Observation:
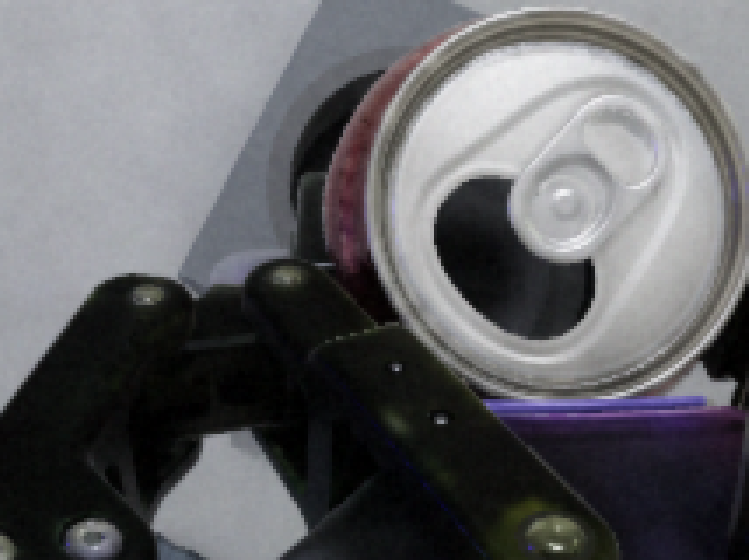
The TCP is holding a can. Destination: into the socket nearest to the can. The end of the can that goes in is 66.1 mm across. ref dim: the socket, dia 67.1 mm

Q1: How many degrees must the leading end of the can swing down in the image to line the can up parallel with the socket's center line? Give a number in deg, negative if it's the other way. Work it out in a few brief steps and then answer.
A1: Leading end at [460, 274]
50 mm back along its center line: [490, 255]
If it were straight, that would be at [505, 248]
The difference has a component of 7.4 px down in the image
At about 4.74 px/mm, that's 7.4 / 4.74 = 1.6 mm
Its upper end leans asin(1.6 / 50) = 2° that way, so its leading end points up in the image
Answer: 2

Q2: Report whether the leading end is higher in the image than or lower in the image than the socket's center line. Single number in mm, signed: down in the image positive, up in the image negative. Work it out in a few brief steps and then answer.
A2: Leading end at [460, 274], socket at [414, 184]
Gap along the axis ≈ 3.2 mm
Pushed straight in, it lands at [458, 275]
Its miss has a component of 91.6 px down in the image
Scale that way ≈ 3.68 px/mm
Offset = 91.6 / 3.68 = 24.9 mm
Answer: 24.9

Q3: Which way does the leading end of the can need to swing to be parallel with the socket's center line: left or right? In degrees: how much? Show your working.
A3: Leading end at [460, 274]
50 mm back along its center line: [490, 255]
If it were straight, that would be at [505, 248]
The difference has a component of 15.0 px left
At about 4.63 px/mm, that's 15.0 / 4.63 = 3.2 mm
Its upper end leans asin(3.2 / 50) = 4° that way, so its leading end points right
Answer: Left, 4°
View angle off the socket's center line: 14°
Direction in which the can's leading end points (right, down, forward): [0.04, 0.20, 0.98]
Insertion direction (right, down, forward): [-0.03, 0.23, 0.97]
